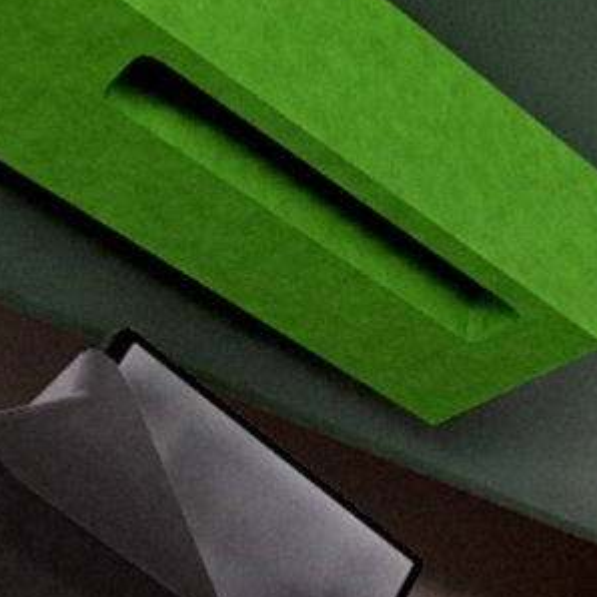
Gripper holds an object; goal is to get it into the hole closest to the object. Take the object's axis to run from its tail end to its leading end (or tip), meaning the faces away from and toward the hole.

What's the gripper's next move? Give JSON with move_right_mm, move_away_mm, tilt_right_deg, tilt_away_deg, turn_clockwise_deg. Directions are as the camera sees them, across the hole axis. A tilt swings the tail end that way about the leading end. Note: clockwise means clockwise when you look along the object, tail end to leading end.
{"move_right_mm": 0.2, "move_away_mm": -31.8, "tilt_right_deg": 18, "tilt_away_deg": -11, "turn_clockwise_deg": 1}
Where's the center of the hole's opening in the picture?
[326, 213]
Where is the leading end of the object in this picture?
[276, 449]
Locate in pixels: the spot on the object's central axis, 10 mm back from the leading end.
[236, 516]
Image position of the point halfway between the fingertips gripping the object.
[237, 521]
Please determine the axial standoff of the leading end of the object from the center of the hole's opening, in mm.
11.8 mm
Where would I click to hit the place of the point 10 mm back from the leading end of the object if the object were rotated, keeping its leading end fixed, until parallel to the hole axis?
[262, 519]
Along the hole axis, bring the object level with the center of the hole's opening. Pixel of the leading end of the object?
[292, 373]
